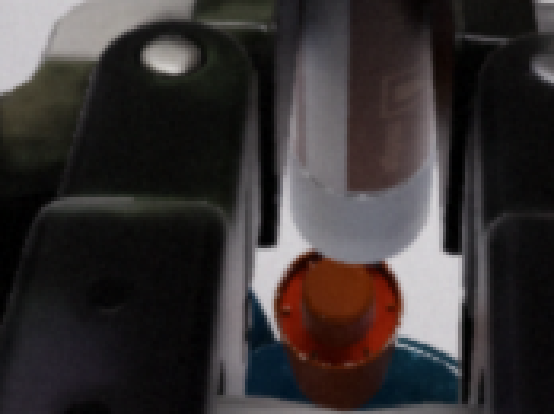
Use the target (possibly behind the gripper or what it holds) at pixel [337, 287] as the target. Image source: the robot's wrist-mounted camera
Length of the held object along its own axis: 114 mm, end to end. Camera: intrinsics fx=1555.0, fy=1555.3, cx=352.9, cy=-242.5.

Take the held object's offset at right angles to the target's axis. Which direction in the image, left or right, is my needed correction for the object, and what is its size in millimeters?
Left, 3 mm
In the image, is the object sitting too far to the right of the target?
Yes
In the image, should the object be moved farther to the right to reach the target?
No
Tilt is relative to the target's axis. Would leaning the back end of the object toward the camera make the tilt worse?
No
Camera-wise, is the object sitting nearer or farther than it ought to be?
nearer
